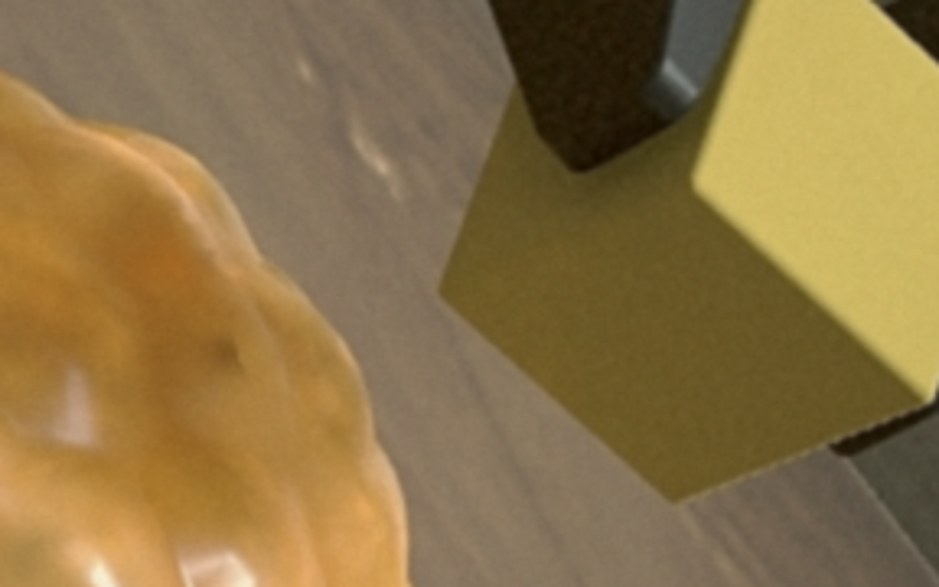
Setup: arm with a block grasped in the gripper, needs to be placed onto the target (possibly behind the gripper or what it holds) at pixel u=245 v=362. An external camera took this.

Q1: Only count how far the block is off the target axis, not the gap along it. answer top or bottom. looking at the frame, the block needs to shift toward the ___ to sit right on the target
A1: top
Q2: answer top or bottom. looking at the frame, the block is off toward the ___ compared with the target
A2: bottom
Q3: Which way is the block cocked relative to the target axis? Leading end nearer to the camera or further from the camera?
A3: further
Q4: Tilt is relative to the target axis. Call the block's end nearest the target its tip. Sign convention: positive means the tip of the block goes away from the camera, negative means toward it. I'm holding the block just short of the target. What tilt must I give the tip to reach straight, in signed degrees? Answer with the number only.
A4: -7
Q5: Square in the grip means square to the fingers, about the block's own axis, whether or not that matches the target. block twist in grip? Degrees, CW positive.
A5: -6°
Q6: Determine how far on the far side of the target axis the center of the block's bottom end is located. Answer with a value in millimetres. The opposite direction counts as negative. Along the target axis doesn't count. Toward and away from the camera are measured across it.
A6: 6
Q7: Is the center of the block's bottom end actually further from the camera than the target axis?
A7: yes
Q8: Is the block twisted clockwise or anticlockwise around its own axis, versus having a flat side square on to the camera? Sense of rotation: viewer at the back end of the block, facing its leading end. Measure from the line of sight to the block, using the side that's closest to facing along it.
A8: anticlockwise
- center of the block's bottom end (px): (600, 271)
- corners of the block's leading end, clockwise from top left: (528, 34), (762, 249), (672, 511), (430, 295)
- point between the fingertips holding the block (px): (752, 300)
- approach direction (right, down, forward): [-0.66, 0.36, 0.65]
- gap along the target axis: 26 mm
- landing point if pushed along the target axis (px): (329, 416)
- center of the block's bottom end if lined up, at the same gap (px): (515, 215)
